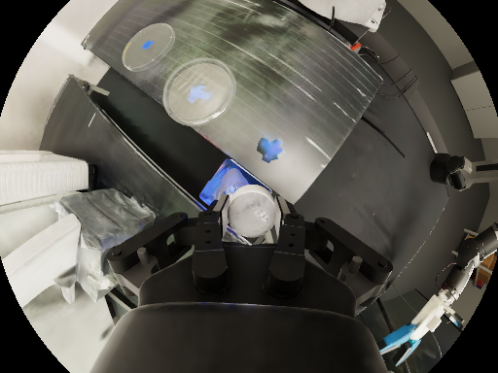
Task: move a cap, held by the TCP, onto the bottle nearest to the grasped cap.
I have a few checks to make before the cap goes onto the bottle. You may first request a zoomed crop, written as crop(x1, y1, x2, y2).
crop(190, 140, 300, 250)
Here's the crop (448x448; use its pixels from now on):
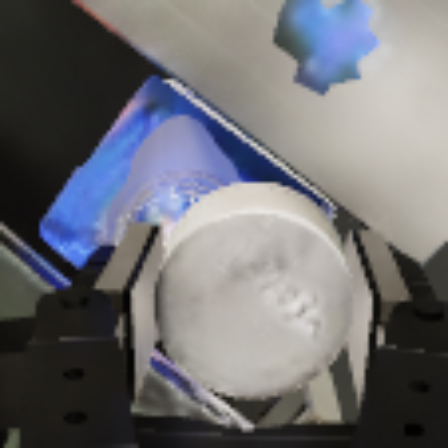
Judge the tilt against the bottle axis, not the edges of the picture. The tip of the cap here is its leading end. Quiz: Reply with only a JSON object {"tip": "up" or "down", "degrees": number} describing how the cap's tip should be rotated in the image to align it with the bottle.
{"tip": "down", "degrees": 5}
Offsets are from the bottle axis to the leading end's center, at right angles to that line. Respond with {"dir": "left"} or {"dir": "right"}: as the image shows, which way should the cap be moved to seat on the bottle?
{"dir": "left"}
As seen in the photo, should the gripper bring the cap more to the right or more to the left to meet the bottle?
It should bring it more to the left.
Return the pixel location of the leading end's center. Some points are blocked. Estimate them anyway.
(254, 272)
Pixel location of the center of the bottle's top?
(175, 258)
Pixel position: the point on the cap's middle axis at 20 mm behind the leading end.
(254, 304)
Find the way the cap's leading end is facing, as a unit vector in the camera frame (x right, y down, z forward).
[0.02, -0.20, 0.98]
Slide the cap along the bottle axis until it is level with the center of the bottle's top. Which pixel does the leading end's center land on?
(255, 250)
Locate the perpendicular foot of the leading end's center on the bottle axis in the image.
(164, 280)
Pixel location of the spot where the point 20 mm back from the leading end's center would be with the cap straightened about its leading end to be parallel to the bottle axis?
(253, 295)
